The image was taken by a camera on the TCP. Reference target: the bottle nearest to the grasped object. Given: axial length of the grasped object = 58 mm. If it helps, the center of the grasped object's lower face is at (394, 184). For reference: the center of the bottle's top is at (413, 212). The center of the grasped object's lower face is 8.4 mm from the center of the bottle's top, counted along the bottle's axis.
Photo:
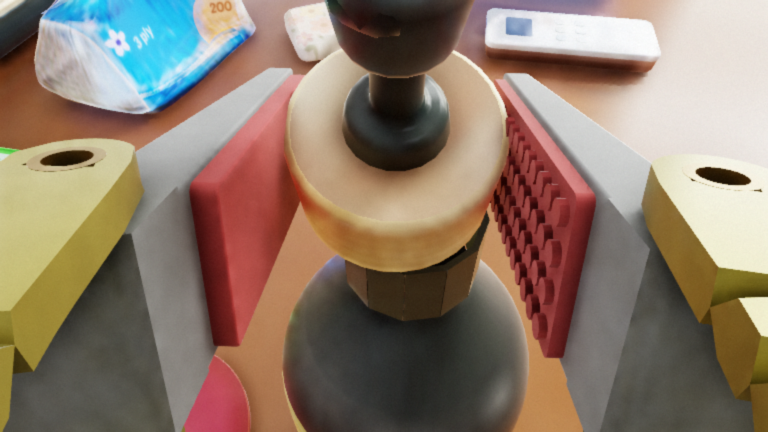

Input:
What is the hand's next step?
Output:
Swing the grasped object's tail end 16° farther from the camera, pivoting on its lower end. Move the grasped object 4.0 mm right. Then slide it straight on.
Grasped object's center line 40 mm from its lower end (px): (397, 47)
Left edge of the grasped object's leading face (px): (301, 180)
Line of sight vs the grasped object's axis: 27°
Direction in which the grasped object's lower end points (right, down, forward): [0.01, 0.39, 0.92]
